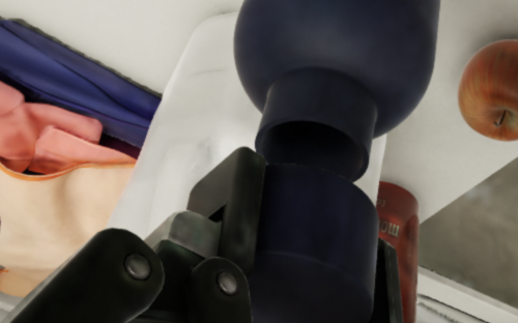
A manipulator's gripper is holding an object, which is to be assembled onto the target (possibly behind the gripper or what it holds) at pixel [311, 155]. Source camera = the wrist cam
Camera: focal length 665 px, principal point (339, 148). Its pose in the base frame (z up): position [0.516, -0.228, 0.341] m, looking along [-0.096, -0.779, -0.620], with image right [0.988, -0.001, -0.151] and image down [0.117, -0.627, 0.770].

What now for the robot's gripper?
Tilt the object's tail end 2° left and 5° away from the camera, pivoting on its leading end. Shift the object 18.2 mm away from the camera. Then slide it straight on.
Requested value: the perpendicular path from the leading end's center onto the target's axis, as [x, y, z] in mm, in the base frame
[-3.3, -17.9, 0.0]
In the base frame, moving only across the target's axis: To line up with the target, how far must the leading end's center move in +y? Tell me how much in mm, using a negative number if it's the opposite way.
-17.9
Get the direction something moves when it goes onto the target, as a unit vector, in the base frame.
[0.00, 0.00, -1.00]
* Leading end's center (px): (298, 216)
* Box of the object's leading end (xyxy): [217, 161, 379, 262]
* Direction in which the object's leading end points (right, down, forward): [0.10, -0.72, 0.68]
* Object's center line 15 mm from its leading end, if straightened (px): (286, 266)
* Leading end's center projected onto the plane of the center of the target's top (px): (320, 118)
